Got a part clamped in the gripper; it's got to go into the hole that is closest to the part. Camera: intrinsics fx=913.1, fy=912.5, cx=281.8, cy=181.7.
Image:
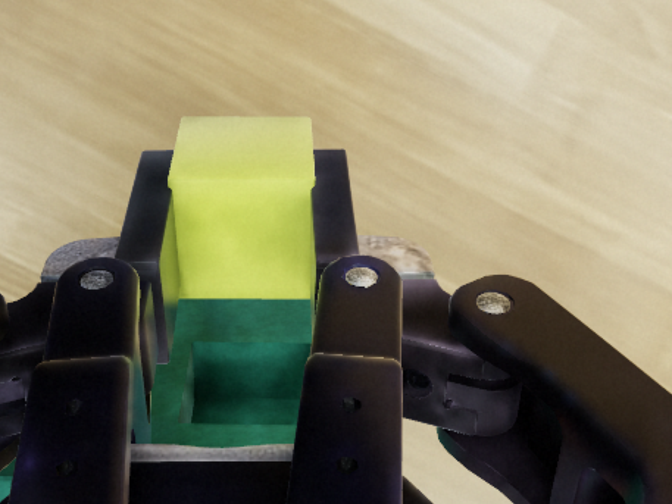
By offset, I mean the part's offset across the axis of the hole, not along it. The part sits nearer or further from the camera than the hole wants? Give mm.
Further, 5.0 mm.
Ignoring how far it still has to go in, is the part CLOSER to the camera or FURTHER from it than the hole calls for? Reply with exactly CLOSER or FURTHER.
FURTHER
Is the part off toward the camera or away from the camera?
away from the camera
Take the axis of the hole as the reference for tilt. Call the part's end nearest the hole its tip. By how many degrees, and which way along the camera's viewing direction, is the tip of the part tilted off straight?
3° away from the camera
